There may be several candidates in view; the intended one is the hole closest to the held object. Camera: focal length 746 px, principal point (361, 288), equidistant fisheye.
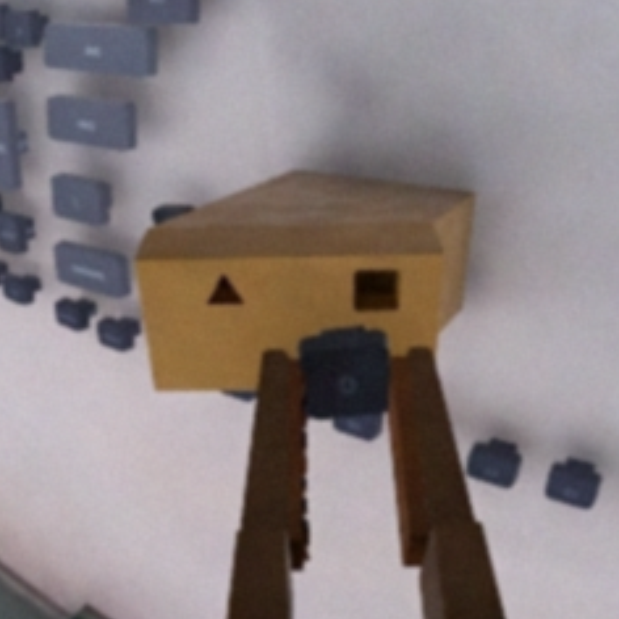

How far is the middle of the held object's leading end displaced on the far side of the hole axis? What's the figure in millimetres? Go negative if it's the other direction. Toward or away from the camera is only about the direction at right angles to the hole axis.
1.2

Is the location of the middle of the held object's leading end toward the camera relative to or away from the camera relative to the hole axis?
Away

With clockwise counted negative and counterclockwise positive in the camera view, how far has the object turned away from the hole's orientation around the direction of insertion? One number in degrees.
+6°

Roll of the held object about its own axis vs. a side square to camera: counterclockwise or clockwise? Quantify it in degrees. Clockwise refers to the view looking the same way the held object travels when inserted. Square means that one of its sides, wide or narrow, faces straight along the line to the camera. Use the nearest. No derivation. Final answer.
Counterclockwise, 2 degrees

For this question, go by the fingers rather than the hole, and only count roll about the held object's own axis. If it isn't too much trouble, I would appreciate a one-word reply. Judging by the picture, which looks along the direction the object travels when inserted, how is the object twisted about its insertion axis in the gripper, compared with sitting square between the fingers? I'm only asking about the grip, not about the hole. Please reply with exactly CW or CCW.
CCW

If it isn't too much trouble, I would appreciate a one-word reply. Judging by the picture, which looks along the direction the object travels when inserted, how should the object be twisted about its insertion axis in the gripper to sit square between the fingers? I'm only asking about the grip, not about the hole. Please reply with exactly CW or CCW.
CW

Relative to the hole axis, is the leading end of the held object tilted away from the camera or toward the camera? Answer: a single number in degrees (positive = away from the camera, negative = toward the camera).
0
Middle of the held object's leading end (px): (344, 347)
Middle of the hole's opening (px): (376, 290)
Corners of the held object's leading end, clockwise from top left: (318, 330), (365, 324), (369, 363), (324, 368)
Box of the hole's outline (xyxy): [353, 269, 400, 311]
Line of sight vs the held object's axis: 34 degrees
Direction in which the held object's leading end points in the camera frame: [-0.07, -0.49, 0.87]
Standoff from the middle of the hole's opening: 17.3 mm
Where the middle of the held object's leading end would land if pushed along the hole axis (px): (340, 300)
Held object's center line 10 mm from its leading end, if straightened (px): (347, 378)
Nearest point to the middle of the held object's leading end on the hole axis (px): (385, 336)
